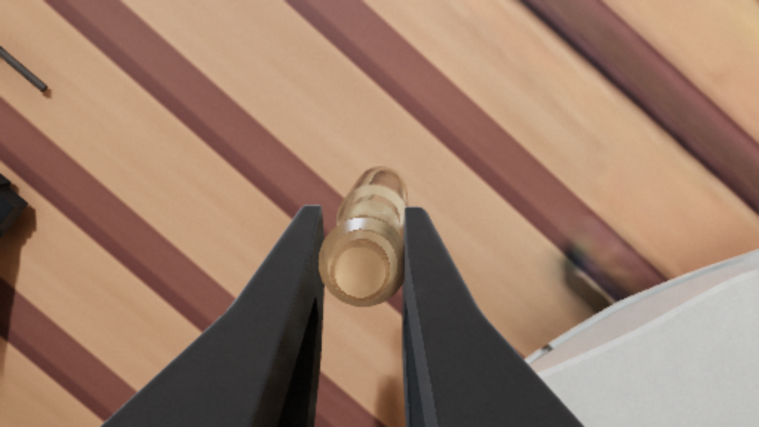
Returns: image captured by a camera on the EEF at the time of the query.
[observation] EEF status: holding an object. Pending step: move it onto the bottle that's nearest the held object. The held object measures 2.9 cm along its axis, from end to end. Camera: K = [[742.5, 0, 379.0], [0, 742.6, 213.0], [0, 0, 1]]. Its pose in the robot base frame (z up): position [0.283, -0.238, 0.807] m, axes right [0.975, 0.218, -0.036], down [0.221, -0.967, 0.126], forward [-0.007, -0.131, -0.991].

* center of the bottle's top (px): x=370, y=230
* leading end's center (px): x=365, y=255
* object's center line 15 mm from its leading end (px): x=362, y=263
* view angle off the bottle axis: 9 degrees
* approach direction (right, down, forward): [0.04, -0.13, 0.99]
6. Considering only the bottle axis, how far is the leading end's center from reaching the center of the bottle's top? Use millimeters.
Unclear from nearly end-on: probably 0 to 7 mm. A side view would settle it.
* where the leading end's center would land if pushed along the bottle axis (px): x=365, y=252
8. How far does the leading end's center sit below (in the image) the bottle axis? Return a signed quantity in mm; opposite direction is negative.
4.0
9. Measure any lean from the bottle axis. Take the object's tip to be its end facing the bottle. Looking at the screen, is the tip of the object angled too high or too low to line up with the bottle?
Too low
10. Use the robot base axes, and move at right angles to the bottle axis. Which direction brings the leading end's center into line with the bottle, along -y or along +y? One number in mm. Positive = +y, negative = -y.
4.1
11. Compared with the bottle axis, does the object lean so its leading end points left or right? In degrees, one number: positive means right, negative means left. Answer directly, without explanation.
-2
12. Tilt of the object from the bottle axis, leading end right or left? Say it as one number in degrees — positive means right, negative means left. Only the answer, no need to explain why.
-2
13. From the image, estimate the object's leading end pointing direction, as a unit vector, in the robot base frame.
[-0.01, -0.11, -0.99]
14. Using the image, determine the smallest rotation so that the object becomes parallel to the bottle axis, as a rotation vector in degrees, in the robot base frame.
[6, 0, 0]
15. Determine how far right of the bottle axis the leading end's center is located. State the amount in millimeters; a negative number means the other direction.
-0.8
